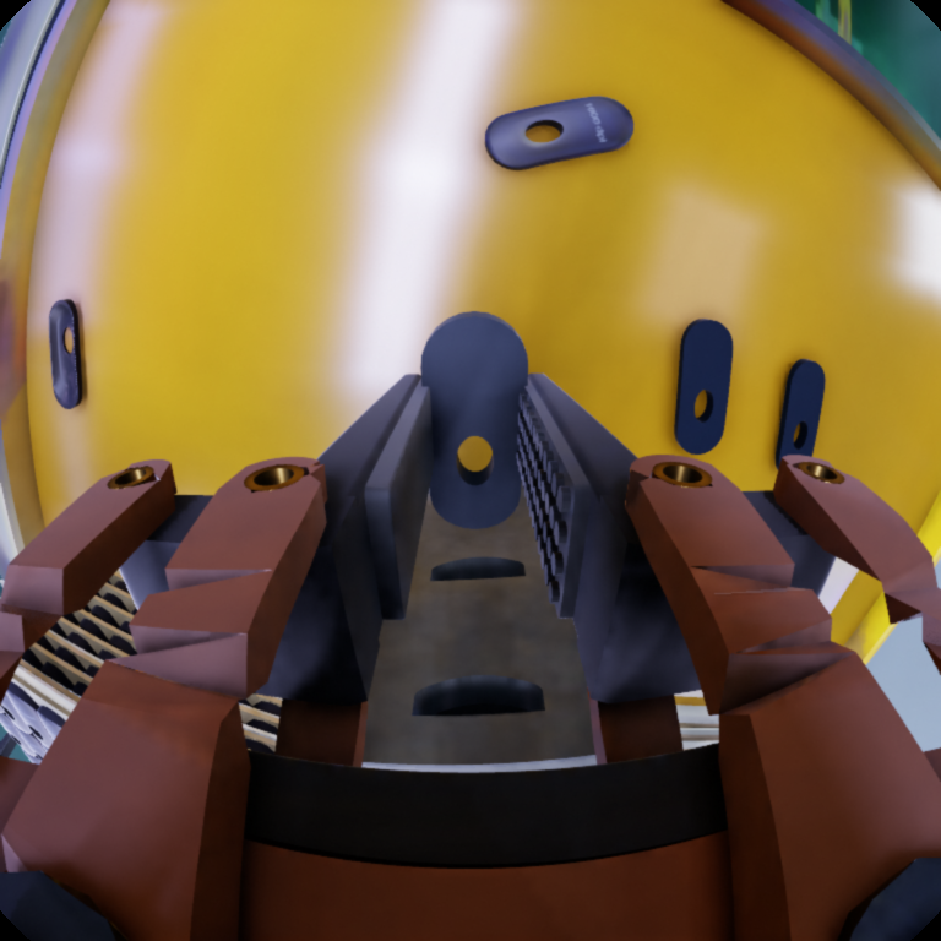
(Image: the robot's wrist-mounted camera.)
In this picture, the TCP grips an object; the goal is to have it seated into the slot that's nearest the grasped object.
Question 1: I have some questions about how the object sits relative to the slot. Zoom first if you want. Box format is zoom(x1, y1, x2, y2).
zoom(300, 240, 670, 610)
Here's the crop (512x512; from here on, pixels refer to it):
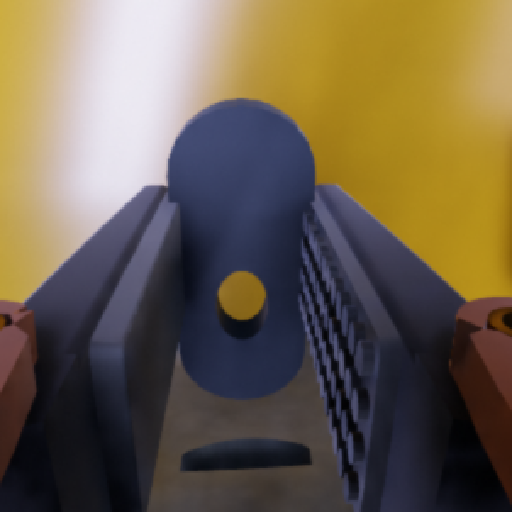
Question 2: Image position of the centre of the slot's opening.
[245, 453]
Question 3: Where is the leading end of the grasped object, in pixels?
[242, 390]
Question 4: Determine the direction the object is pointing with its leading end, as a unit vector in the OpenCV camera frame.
[0.01, 0.83, 0.55]
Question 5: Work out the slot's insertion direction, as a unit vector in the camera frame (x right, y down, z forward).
[0.07, 0.91, 0.40]
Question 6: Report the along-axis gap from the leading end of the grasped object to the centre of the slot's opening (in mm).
16.8
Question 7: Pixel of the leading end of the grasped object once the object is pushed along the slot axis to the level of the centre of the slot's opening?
[247, 458]
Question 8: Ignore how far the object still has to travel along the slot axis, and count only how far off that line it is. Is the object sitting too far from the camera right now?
No
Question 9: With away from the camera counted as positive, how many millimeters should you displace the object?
1.8 mm
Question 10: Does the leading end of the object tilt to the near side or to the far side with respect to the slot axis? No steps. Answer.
far side
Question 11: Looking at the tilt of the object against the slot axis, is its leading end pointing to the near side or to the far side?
far side
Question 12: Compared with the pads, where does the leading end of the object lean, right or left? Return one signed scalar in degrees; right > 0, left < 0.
0
